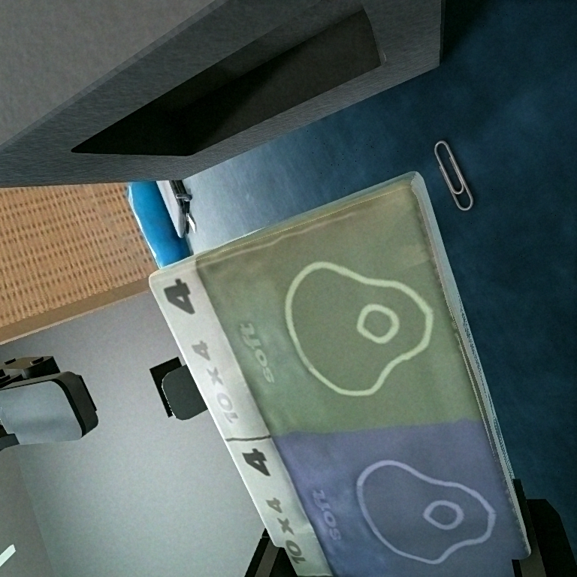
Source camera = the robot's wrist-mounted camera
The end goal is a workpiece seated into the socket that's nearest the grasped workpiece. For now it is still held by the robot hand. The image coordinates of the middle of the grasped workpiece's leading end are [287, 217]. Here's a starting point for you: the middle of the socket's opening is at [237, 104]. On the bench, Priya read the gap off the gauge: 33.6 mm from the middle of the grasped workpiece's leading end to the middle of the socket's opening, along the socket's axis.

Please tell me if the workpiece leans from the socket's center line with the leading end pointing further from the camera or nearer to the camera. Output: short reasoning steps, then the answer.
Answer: If it were straight, the workpiece would be seen about 90° from end-on
It's seen about 92° from end-on
Its back end leans 92 - 90 = 2° further from the camera, so its leading end points nearer to the camera
Answer: Nearer
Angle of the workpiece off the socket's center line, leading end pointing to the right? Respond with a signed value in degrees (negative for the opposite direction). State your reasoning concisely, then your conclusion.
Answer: Leading end at [287, 217]
50 mm back along its center line: [343, 366]
If it were straight, that would be at [337, 371]
The difference has a component of 8.0 px to the right
At about 3.17 px/mm, that's 8.0 / 3.17 = 2.5 mm
Its back end leans asin(2.5 / 50) = 3° that way, so its leading end points to the left
Answer: -3
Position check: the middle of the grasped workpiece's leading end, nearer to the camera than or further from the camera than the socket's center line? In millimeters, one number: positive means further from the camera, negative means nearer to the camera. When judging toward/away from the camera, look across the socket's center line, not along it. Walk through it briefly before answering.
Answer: Leading end at [287, 217], socket at [237, 104]
Gap along the axis ≈ 33.6 mm
Pushed straight in, it lands at [248, 99]
Its miss has a component of 0.4 px nearer to the camera
Scale that way ≈ 1.19 px/mm
Offset = 0.4 / 1.19 = 0.3 mm
Answer: -0.3
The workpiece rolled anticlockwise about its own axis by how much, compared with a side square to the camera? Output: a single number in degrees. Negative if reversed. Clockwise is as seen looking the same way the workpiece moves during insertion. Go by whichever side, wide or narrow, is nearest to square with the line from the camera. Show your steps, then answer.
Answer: Across its leading end, its midline runs from [191, 253] to [414, 170]
Square to the camera, that would run from [173, 262] to [406, 171]
So it's rolled about 22° anticlockwise
Answer: 22
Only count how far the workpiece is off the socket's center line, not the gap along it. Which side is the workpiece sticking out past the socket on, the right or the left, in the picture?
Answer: right
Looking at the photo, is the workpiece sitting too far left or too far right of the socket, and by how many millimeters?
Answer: Too far right, 3.3 mm
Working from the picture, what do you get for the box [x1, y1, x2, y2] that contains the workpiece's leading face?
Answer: [142, 165, 417, 276]
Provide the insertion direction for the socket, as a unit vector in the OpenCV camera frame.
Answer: [-0.31, -0.93, -0.18]
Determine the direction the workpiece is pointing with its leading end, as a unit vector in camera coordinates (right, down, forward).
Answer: [-0.36, -0.91, -0.21]
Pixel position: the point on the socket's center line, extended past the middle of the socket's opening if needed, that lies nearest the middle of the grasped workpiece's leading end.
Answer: [276, 221]
